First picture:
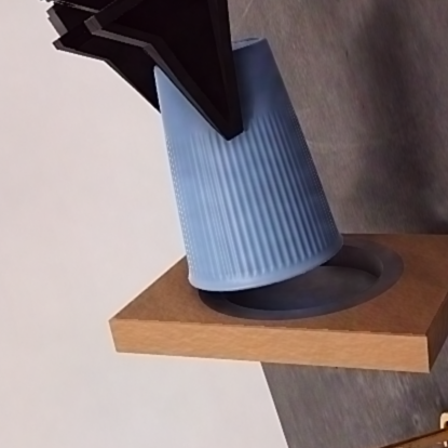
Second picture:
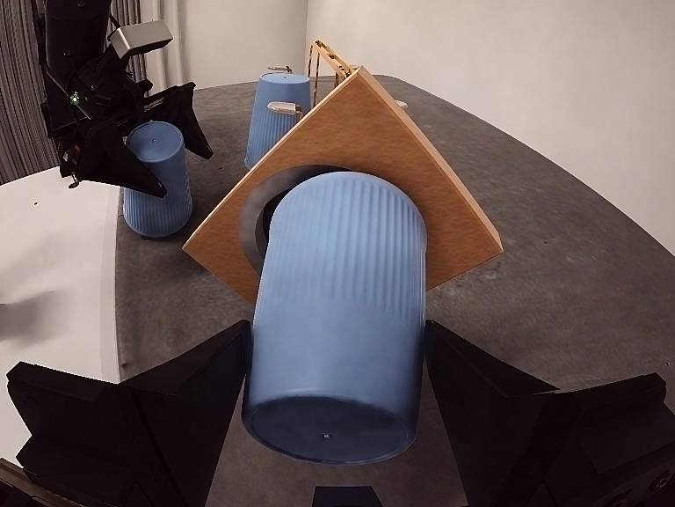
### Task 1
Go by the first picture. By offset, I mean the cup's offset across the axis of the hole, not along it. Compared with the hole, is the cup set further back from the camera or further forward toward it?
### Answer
Further back
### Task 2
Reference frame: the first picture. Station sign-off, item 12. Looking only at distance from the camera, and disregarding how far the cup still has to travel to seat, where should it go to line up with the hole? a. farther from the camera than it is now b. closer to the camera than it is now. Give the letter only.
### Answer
b
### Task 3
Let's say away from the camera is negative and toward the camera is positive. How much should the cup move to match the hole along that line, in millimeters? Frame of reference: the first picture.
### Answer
+8 mm
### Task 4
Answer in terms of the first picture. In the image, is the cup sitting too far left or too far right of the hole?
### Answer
Left
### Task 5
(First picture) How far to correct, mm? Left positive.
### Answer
-17 mm
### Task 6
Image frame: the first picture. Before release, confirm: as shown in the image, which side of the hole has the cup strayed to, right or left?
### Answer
Left
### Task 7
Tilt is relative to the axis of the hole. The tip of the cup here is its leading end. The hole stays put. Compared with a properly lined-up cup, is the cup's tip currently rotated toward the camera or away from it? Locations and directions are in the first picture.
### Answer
The tip is rotated 3° toward the camera.
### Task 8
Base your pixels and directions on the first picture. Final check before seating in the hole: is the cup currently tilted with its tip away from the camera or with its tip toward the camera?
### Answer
It is tilted with its tip 3° toward the camera.
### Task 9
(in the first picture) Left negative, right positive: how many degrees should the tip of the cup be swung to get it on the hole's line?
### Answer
-6°
